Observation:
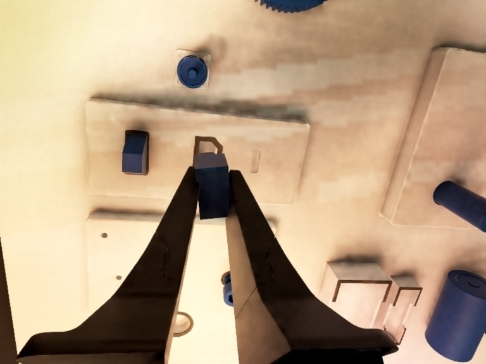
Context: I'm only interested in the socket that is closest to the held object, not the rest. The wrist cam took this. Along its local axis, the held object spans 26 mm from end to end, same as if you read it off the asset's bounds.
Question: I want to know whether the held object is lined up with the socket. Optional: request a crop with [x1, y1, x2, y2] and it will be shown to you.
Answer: [140, 120, 260, 240]
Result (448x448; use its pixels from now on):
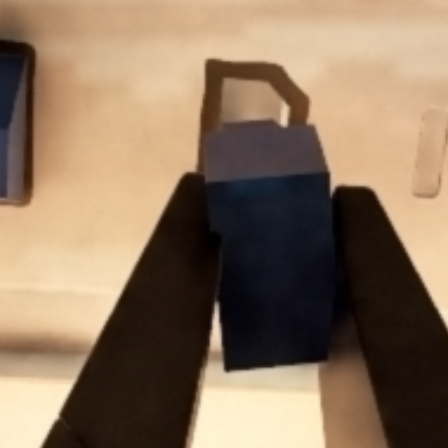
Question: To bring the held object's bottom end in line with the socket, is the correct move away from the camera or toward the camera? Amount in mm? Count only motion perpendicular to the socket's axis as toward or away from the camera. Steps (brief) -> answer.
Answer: Leading end at [261, 185], socket at [252, 141]
Gap along the axis ≈ 34.4 mm
Pushed straight in, it lands at [248, 105]
Its miss has a component of 36.4 px toward the camera
Scale that way ≈ 6.58 px/mm
Offset = 36.4 / 6.58 = 5.5 mm
So: Away, 5.5 mm
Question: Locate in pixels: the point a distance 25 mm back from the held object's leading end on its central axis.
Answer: [275, 269]
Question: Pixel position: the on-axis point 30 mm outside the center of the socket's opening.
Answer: [263, 215]
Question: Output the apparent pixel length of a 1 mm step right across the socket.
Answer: 6.8
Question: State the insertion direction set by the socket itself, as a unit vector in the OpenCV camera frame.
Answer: [-0.15, -0.37, 0.92]
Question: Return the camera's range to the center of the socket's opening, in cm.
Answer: 18.3 cm
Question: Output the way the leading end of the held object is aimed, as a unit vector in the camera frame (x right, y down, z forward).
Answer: [-0.14, -0.37, 0.92]
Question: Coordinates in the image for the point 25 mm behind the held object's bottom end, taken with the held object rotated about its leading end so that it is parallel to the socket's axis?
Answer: [275, 269]
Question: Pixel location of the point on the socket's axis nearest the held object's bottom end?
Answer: [265, 228]
